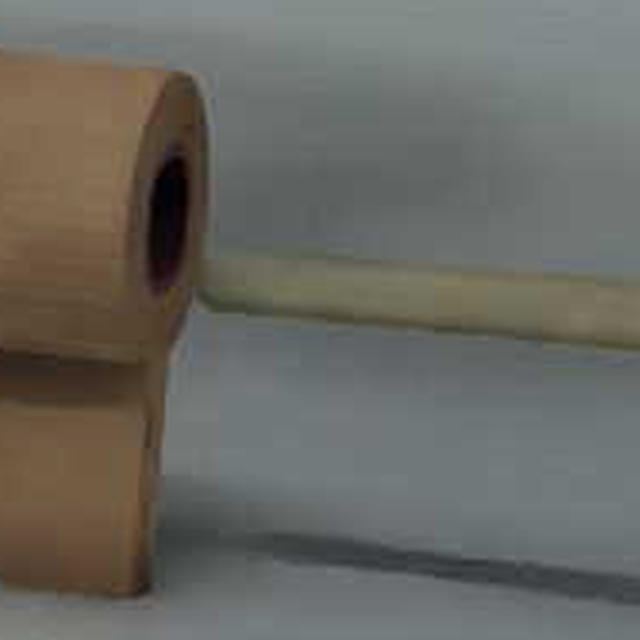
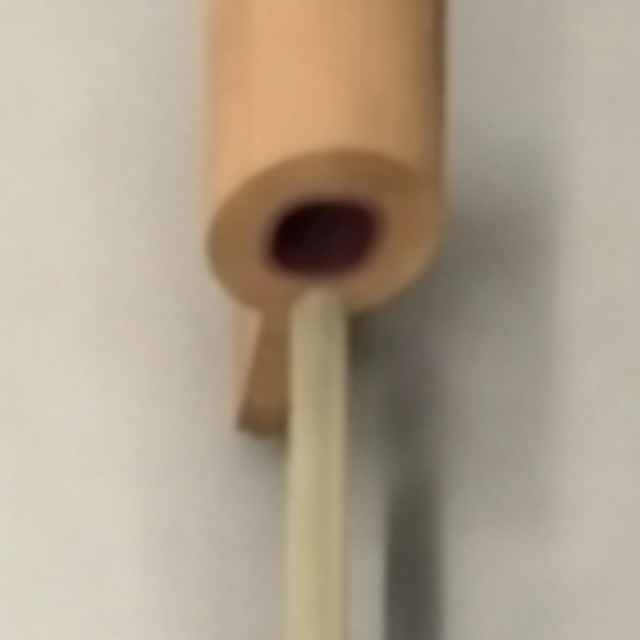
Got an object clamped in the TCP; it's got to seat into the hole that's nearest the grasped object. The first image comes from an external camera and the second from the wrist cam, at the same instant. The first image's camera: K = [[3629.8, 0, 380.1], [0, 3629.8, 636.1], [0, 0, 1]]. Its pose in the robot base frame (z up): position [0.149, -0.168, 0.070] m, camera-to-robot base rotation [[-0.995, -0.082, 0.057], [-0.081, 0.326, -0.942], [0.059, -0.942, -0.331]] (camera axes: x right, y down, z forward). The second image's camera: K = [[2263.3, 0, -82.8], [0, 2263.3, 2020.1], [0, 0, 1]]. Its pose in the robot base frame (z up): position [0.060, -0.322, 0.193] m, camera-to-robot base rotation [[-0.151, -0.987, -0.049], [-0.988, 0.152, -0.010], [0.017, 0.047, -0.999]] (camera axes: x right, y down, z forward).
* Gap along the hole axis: 2.2 mm
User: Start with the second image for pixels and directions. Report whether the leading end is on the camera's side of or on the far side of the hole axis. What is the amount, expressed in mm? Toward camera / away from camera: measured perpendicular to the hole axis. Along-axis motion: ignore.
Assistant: 3.4 mm to the far side
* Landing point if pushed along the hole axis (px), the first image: (168, 274)
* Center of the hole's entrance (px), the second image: (322, 238)
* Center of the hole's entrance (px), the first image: (168, 218)
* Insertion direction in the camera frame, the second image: [0.01, -1.00, -0.05]
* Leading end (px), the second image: (319, 302)
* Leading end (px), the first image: (204, 278)
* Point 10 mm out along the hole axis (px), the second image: (320, 380)
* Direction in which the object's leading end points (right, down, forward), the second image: [0.00, -1.00, -0.02]
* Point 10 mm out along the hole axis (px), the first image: (335, 237)
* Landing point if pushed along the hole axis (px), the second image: (320, 272)
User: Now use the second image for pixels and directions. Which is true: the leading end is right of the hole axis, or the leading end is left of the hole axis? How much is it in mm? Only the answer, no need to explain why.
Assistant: 0.2 mm left
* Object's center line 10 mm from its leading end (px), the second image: (318, 438)
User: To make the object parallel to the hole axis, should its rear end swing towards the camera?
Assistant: No
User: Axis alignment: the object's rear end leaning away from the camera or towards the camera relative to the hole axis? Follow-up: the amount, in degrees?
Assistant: 2° towards
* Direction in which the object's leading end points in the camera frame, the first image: [-0.97, -0.10, 0.21]
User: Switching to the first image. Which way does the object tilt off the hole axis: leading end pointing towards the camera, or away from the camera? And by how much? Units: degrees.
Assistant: 0°
